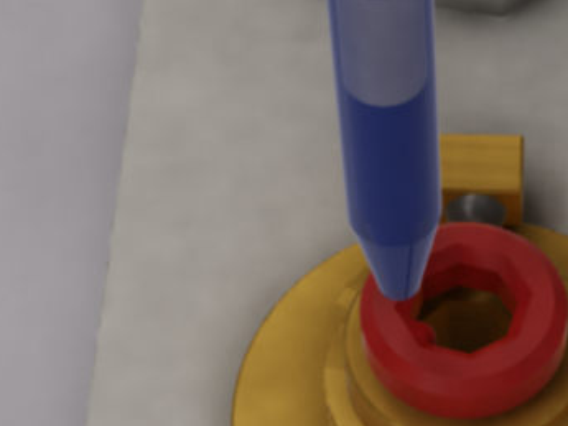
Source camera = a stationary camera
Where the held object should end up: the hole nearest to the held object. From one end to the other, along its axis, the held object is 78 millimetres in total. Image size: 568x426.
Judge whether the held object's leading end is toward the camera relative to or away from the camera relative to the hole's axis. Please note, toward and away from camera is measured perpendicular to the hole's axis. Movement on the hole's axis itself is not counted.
Toward
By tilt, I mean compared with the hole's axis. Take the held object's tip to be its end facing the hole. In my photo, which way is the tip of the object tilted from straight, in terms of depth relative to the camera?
Toward the camera
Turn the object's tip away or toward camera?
away
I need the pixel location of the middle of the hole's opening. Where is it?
[463, 300]
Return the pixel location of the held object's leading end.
[399, 285]
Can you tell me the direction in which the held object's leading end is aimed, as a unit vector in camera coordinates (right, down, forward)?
[0.00, 0.56, 0.83]
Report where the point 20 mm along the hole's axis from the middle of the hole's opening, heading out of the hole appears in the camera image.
[460, 163]
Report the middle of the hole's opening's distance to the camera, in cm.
20.7 cm
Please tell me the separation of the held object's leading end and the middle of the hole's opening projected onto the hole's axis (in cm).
0.4
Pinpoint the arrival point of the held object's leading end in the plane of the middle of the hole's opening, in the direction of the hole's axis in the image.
[400, 309]
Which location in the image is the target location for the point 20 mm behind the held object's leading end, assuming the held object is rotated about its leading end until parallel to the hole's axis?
[390, 143]
